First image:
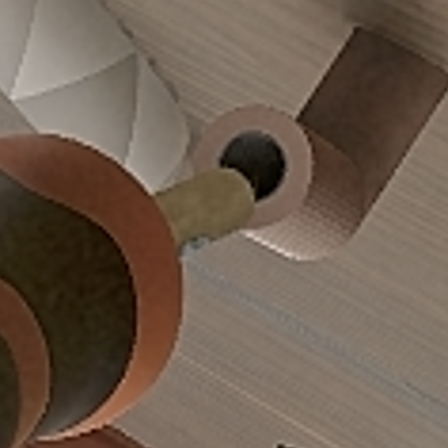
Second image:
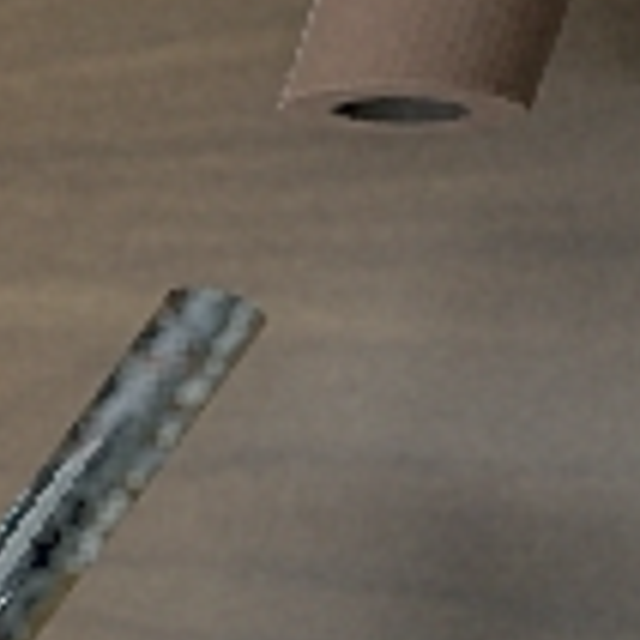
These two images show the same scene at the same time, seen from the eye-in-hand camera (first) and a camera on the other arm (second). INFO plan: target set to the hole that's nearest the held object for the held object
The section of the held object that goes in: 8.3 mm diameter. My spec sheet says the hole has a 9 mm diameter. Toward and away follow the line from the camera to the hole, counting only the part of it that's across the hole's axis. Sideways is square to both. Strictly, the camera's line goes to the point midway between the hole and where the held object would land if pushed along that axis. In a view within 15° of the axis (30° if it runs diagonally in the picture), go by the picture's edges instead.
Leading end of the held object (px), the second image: (217, 306)
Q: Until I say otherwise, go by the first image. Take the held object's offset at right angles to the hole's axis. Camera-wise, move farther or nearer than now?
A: Farther
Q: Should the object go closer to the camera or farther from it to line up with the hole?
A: Farther
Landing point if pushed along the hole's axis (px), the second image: (287, 104)
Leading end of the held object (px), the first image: (224, 199)
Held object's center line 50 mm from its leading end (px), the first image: (49, 279)
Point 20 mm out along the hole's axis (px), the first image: (210, 141)
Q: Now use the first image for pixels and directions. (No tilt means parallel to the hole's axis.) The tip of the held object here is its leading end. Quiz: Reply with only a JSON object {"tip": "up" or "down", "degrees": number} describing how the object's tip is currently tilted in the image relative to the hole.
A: {"tip": "up", "degrees": 19}
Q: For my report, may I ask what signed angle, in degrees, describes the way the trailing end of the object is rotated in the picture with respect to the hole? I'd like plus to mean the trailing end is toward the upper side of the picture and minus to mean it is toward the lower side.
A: -19°
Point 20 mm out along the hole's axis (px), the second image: (328, 306)
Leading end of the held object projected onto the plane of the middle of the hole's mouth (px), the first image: (268, 223)
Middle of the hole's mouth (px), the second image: (398, 110)
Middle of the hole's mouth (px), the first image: (252, 166)
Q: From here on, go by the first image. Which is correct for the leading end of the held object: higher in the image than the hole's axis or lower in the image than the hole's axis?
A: Lower
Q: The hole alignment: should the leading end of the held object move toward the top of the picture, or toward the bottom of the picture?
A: Up
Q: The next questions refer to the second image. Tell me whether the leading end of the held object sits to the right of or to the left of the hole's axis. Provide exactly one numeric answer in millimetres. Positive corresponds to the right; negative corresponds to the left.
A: -7.9
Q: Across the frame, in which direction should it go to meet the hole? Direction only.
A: right
